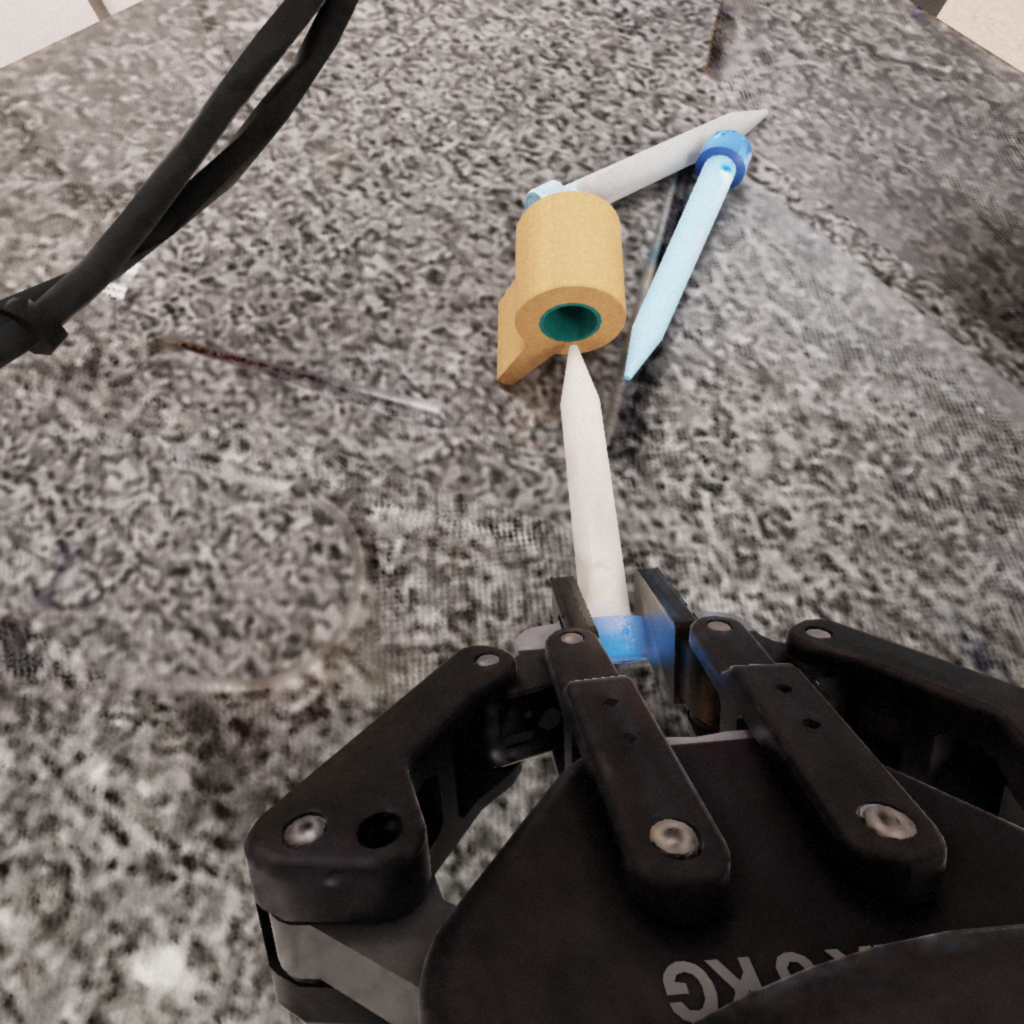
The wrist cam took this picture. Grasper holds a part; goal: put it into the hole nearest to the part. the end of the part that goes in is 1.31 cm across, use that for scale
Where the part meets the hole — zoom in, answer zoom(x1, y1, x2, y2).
zoom(430, 250, 680, 500)
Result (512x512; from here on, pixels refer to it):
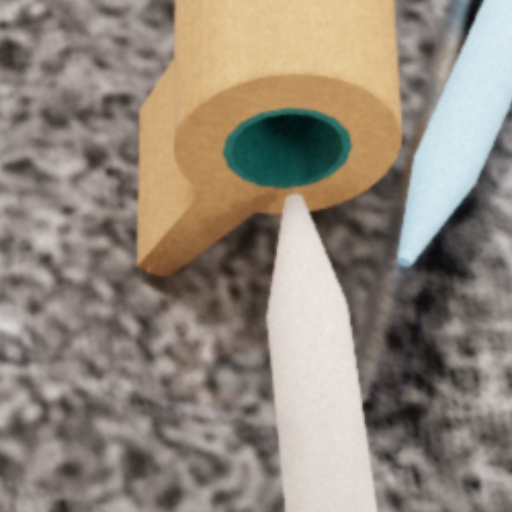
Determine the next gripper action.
Tilt the part's rear end 4° to the left, pivoting on its leading end. Move the part 8.4 mm nearer to the camera. Then slide it straight in.
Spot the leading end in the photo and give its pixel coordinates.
(293, 199)
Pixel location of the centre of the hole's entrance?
(287, 150)
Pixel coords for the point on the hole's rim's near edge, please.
(285, 113)
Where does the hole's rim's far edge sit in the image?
(288, 183)
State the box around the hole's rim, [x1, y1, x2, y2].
[231, 113, 343, 183]
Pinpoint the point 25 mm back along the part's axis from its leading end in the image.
(309, 329)
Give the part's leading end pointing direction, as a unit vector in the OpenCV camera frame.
[-0.06, -0.94, 0.34]
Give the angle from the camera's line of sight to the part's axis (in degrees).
55
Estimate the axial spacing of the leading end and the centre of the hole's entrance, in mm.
3.7
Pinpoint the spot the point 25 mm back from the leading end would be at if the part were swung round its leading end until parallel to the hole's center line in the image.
(297, 331)
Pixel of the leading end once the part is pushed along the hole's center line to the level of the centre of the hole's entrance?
(293, 180)
